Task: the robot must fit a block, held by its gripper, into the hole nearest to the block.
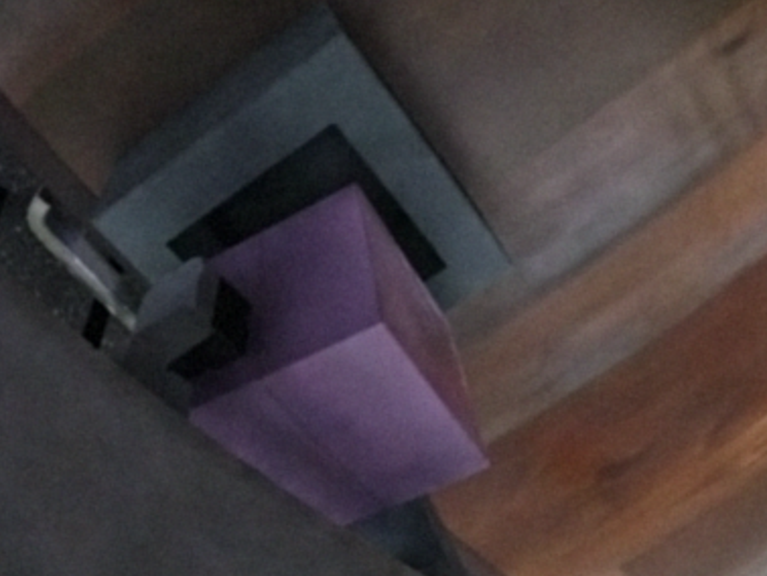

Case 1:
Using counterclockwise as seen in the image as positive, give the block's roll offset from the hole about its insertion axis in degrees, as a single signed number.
-5.5
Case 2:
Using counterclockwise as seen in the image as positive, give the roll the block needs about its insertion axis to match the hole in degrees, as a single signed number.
5.5
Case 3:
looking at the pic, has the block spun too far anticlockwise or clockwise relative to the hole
clockwise
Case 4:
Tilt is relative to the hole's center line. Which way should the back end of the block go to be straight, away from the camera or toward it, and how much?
Toward the camera, 3.4 degrees.
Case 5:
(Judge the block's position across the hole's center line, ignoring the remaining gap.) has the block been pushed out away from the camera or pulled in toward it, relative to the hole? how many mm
pushed out away from the camera, 9.9 mm
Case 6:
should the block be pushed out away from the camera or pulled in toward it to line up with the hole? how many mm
pulled in toward the camera, 9.9 mm
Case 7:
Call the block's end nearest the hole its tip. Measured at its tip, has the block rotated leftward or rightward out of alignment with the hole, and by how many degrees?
Rightward, 3.2°
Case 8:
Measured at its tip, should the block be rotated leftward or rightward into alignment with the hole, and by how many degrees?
Leftward, 3.2°
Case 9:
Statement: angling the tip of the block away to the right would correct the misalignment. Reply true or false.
false
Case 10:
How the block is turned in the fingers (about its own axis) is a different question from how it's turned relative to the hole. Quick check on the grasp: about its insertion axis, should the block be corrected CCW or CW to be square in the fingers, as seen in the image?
CCW
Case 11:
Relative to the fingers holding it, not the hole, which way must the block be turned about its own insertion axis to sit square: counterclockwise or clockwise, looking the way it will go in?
Counterclockwise
